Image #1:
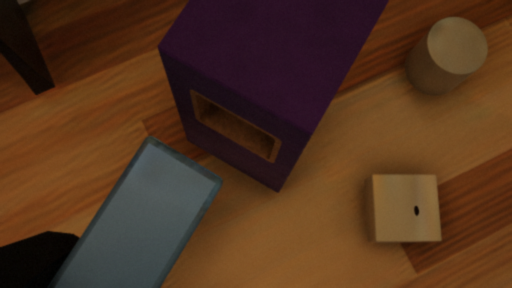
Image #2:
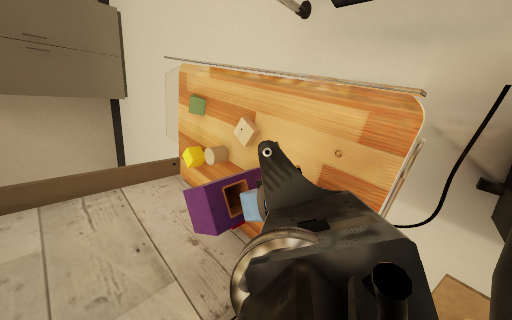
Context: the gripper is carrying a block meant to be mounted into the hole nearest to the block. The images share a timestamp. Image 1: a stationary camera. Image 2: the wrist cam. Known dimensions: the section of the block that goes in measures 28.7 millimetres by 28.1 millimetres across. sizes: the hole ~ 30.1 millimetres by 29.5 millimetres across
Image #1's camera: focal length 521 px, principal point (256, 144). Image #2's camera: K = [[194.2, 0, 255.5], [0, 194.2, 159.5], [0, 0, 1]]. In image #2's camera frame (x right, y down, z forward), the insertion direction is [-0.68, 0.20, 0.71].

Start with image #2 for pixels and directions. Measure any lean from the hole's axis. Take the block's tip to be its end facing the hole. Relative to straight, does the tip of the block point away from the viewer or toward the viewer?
toward
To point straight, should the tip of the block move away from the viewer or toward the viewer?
away
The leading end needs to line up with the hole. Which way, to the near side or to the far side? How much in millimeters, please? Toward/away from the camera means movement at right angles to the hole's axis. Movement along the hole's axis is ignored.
near side, 2 mm
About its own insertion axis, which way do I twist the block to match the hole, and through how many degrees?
Counterclockwise, through 6 degrees.
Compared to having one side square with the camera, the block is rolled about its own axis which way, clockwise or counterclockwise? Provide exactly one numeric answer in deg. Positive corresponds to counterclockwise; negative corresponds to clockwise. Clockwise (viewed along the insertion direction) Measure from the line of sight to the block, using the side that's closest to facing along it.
12
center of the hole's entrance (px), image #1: (234, 129)
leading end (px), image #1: (188, 161)
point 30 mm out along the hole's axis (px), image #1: (188, 204)
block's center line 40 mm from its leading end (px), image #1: (121, 266)
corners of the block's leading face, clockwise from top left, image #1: (148, 132), (225, 179), (222, 185), (156, 145)
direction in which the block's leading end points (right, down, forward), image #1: [0.51, -0.84, 0.18]
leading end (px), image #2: (250, 204)
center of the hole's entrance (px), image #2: (238, 197)
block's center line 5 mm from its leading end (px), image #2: (254, 203)
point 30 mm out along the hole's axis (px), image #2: (257, 195)
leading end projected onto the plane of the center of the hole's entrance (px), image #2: (240, 204)
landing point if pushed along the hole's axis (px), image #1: (215, 117)
